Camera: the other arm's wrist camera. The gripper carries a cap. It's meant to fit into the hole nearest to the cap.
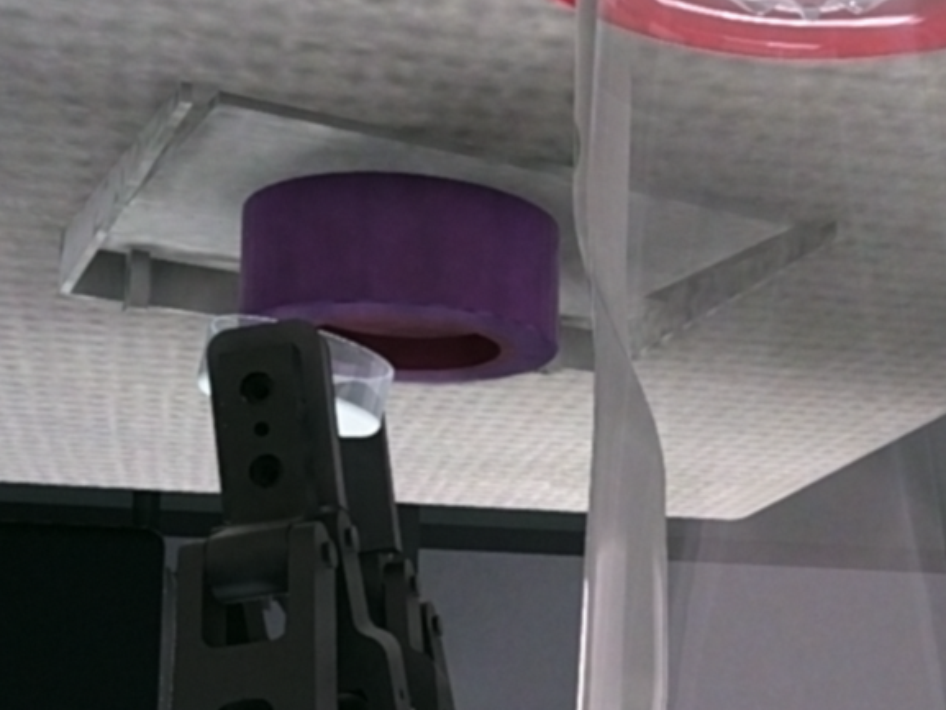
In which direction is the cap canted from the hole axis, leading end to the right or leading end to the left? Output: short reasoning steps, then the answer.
Leading end at (302, 348)
10 mm back along its center line: (291, 395)
If it were straight, that would be at (301, 396)
The difference has a component of 10.2 px to the left
At about 5.09 px/mm, that's 10.2 / 5.09 = 2.0 mm
Its rear end leans asin(2.0 / 10) = 12° that way, so its leading end points to the right
=> Right

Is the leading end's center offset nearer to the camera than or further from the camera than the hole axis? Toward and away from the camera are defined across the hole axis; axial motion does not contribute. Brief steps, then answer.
Leading end at (302, 348), hole at (401, 346)
Gap along the axis ≈ 6.6 mm
Pushed straight in, it lands at (303, 317)
Its miss has a component of 22.6 px nearer to the camera
Scale that way ≈ 1.22 px/mm
Offset = 22.6 / 1.22 = 18.5 mm
=> Nearer

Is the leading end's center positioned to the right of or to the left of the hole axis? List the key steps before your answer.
Leading end at (302, 348), hole at (401, 346)
Gap along the axis ≈ 6.6 mm
Pushed straight in, it lands at (303, 317)
Its miss has a component of 98.2 px to the left
Scale that way ≈ 4.88 px/mm
Offset = 98.2 / 4.88 = 20.1 mm
=> Left

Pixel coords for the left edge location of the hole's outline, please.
(298, 340)

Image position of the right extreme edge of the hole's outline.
(501, 352)

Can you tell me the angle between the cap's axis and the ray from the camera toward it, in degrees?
77

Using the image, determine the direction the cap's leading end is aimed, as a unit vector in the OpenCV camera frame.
[0.19, -0.97, 0.15]

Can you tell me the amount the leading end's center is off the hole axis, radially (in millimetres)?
27.4
